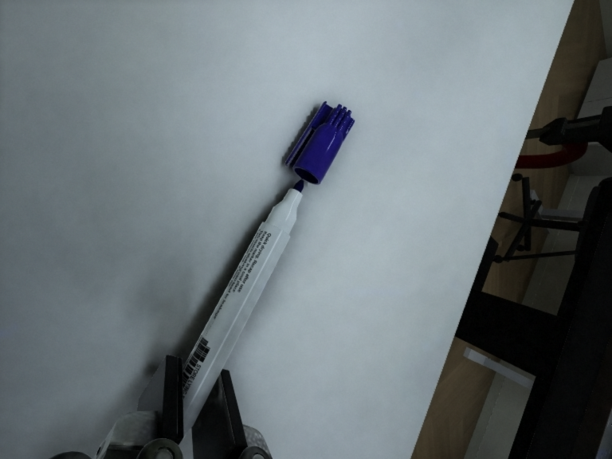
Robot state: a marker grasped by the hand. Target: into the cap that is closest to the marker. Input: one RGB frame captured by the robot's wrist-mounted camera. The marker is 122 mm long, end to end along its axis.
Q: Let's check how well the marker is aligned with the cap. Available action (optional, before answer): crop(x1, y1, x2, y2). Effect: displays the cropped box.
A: crop(260, 130, 360, 230)
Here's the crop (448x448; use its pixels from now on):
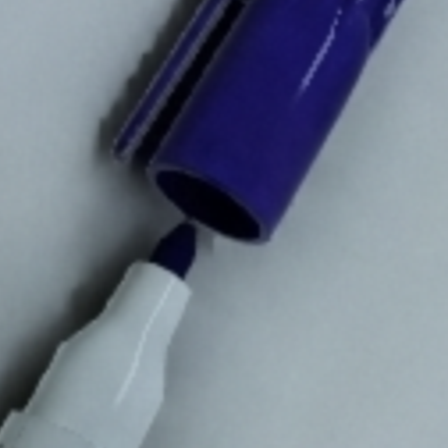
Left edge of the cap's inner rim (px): (156, 174)
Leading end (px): (191, 223)
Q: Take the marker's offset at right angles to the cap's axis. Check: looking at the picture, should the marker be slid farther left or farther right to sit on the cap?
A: Farther right
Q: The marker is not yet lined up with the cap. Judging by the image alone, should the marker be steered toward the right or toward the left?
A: Toward the right
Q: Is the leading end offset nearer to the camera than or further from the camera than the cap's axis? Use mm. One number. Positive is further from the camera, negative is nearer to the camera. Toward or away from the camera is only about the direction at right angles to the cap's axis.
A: 2.2
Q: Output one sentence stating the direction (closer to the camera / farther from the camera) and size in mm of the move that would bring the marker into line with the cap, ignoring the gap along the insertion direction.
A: Move it 2.2 mm closer to the camera.
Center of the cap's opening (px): (208, 205)
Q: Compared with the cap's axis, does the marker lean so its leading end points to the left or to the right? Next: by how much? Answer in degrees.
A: 2° left
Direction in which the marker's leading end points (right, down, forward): [0.44, -0.87, 0.22]
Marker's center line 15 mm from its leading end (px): (130, 337)
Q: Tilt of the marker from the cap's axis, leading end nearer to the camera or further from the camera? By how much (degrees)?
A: 5° further
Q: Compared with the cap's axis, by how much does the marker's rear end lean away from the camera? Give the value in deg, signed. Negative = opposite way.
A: -5
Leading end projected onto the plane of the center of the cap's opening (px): (200, 208)
